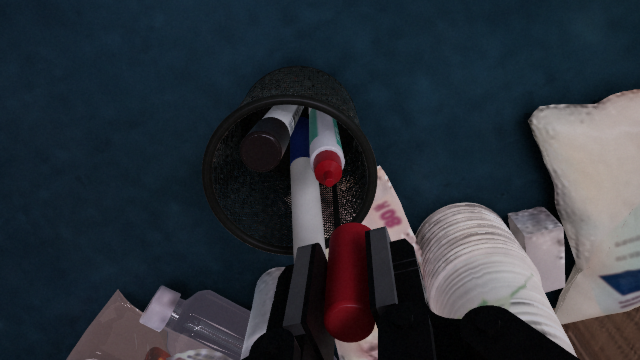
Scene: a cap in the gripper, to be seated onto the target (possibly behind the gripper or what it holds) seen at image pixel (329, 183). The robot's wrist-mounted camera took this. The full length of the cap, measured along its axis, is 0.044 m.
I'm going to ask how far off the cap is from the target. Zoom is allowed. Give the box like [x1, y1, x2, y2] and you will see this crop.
[260, 150, 410, 300]
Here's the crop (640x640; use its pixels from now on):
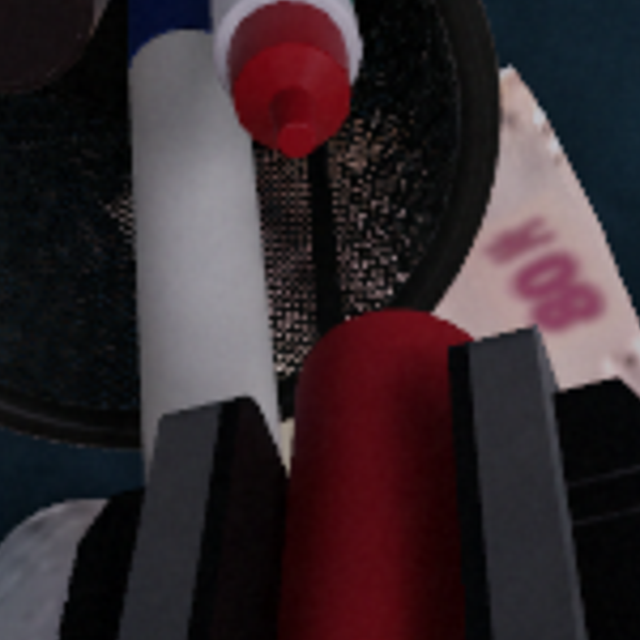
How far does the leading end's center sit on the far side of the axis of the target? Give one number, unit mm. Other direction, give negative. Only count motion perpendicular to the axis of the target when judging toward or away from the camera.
9
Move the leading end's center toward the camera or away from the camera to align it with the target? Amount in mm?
toward, 9 mm
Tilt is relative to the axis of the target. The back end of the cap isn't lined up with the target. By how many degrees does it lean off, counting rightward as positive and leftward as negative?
-5°
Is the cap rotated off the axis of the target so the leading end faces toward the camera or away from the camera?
away
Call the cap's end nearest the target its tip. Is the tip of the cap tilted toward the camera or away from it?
away
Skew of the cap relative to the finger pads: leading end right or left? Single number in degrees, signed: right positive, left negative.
0
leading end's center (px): [399, 399]
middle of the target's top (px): [296, 141]
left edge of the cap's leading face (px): [295, 401]
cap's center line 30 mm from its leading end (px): [387, 615]
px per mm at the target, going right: 10.1
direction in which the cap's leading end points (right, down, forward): [0.09, -0.39, 0.92]
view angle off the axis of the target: 25°
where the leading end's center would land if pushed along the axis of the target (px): [378, 215]
